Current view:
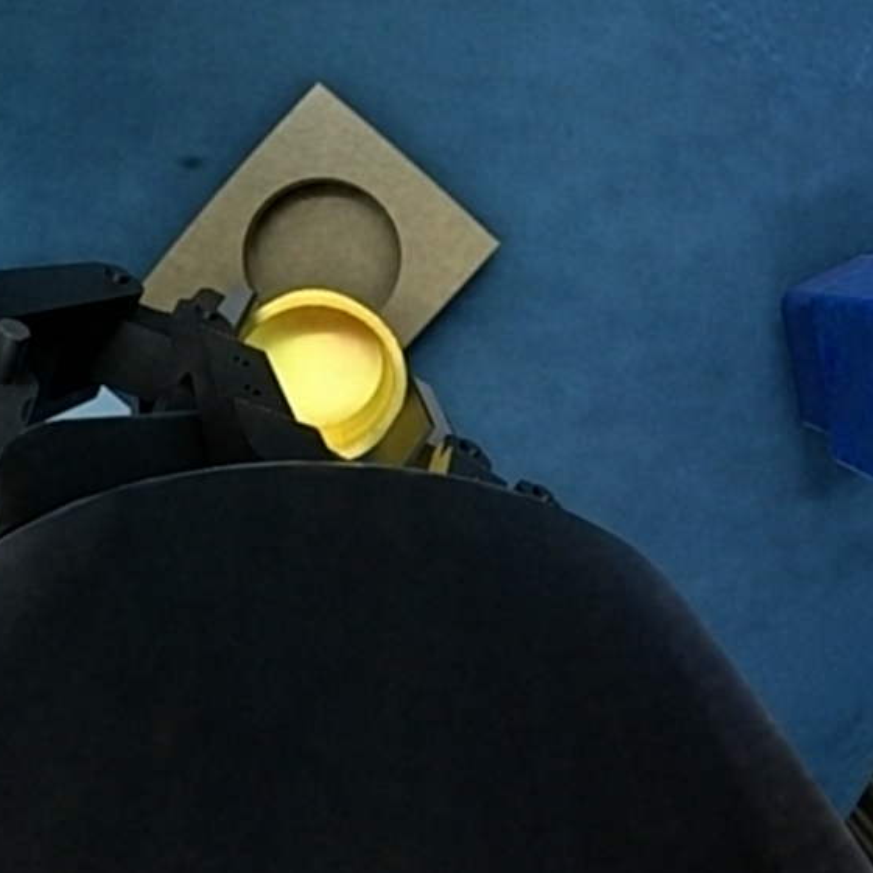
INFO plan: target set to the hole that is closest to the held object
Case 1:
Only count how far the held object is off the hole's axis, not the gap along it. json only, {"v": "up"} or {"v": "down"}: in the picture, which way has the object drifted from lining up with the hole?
{"v": "down"}
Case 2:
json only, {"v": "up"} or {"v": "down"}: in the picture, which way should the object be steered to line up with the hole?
{"v": "up"}
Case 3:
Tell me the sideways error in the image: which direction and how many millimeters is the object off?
Left, 1.4 mm
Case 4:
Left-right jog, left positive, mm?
-1.4 mm
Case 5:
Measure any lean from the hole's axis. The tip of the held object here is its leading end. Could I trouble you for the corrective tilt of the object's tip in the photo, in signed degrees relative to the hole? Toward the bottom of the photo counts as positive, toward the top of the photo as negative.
+9.6°
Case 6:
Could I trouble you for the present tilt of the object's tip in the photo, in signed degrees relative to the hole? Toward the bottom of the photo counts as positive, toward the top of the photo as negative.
-9.6°
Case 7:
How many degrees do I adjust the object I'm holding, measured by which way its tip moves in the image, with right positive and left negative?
3.5°
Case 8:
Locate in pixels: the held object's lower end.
[314, 360]
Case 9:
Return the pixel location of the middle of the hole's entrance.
[321, 256]
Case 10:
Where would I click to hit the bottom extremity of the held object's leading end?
[315, 428]
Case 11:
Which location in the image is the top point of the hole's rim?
[321, 176]
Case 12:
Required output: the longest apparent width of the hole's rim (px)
160 px
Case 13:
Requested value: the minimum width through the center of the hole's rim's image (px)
158 px
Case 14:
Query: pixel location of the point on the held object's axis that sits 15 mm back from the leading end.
[313, 379]
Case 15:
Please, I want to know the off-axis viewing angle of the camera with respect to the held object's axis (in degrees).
19.1 degrees
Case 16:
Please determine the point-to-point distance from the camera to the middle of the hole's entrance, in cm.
18.0 cm
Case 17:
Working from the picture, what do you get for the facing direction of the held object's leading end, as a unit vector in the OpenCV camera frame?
[-0.04, -0.30, 0.95]
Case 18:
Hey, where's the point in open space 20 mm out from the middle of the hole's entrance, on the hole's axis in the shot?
[315, 256]
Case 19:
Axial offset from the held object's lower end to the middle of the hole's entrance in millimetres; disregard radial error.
Unclear when looking along the axis: about 5 to 24 mm. A look from the side would settle it.
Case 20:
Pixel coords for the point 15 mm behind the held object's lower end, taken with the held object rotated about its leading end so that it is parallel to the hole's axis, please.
[310, 370]
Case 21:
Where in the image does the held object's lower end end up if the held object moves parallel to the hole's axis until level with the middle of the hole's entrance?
[316, 356]
